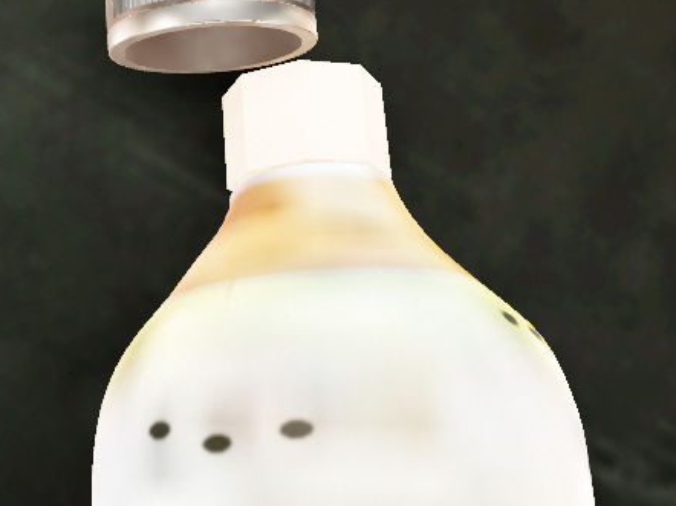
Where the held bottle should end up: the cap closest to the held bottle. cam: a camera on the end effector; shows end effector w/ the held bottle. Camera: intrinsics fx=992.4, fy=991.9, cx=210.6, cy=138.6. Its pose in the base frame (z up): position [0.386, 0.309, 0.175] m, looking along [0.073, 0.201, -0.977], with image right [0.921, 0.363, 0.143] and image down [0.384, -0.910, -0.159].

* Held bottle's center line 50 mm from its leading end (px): (328, 415)
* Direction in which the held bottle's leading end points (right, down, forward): [-0.05, -0.95, 0.31]

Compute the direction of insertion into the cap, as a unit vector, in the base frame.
[-0.43, 0.90, 0.01]

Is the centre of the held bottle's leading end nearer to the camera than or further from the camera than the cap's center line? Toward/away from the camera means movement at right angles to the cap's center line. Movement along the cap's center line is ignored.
Further

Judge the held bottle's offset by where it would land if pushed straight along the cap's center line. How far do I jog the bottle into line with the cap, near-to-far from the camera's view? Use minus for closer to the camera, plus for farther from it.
-13 mm
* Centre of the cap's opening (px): (213, 48)

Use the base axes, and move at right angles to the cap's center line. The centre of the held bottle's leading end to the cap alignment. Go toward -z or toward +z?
+z

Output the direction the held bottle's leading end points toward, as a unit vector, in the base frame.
[-0.39, 0.91, -0.16]

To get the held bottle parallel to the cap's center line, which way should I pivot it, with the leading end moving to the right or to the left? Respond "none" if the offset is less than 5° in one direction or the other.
none
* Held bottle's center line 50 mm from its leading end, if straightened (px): (326, 412)
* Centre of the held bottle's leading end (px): (301, 90)
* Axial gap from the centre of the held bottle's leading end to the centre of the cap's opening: 5 mm

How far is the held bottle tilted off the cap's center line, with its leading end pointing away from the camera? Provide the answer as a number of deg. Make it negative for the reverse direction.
+10
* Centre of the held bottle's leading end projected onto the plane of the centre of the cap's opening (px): (298, 60)
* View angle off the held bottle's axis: 69°

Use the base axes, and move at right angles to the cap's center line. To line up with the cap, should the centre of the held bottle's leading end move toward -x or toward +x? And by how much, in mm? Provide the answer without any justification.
-x, 14 mm
